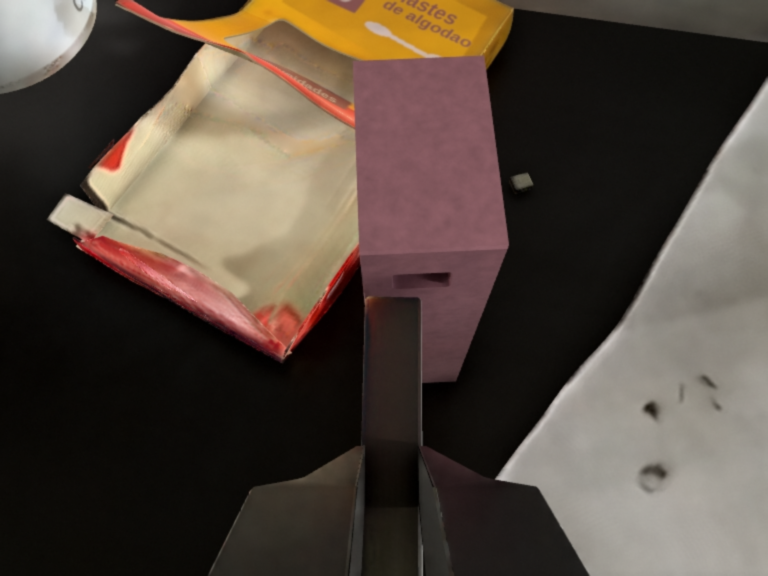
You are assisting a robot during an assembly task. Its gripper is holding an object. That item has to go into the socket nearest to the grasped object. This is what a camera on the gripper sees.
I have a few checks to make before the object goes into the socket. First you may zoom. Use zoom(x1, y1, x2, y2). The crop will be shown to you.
zoom(260, 250, 540, 530)
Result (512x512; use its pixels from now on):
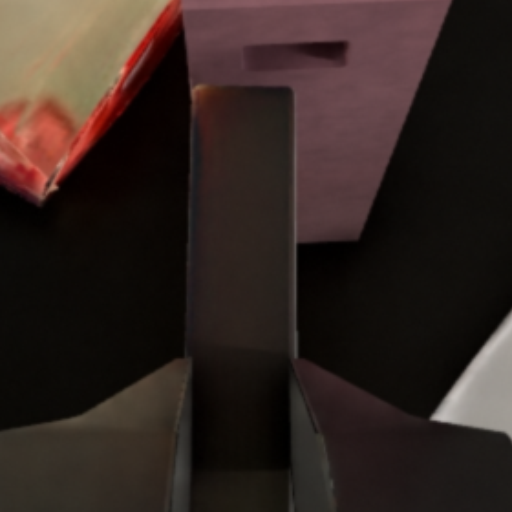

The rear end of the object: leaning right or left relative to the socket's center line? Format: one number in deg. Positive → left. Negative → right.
4

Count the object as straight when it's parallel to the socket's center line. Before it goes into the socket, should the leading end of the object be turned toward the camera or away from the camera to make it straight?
away

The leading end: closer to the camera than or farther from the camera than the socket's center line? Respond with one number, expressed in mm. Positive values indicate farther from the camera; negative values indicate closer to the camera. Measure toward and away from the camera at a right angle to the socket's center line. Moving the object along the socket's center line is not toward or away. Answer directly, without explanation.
-0.4

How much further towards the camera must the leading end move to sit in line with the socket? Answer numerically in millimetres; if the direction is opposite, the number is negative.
-0.4

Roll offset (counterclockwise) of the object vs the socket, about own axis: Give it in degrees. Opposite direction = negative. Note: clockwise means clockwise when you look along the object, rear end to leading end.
-1

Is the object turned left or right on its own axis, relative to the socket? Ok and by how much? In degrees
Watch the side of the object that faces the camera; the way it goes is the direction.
right, 1°

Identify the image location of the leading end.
[243, 92]

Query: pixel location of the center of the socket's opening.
[296, 56]

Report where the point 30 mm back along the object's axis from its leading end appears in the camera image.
[239, 402]

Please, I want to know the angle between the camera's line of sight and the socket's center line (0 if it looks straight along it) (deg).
67°

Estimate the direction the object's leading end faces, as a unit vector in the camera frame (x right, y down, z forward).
[0.02, -0.94, 0.33]

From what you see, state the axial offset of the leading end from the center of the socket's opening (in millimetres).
3.7 mm

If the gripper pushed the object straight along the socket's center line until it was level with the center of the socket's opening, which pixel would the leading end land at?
[241, 58]
